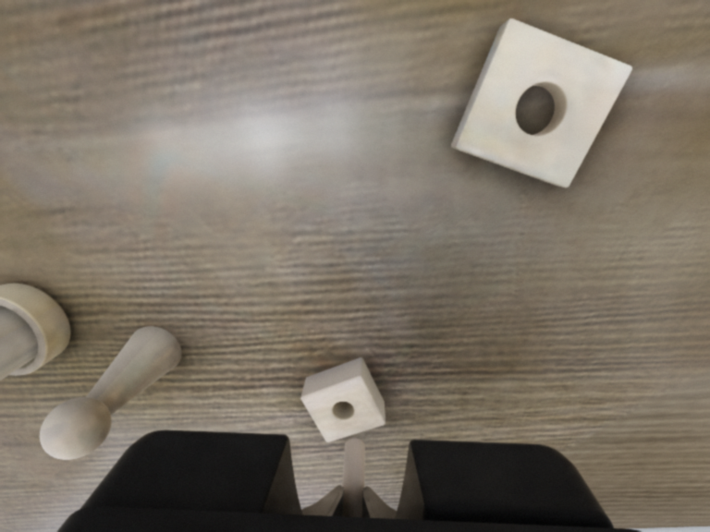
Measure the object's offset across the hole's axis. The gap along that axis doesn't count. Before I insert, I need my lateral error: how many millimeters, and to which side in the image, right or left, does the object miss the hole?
6.2 mm, right

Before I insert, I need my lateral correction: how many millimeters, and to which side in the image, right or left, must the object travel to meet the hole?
6.2 mm, left

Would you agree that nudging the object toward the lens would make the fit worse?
No

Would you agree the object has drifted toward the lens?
No
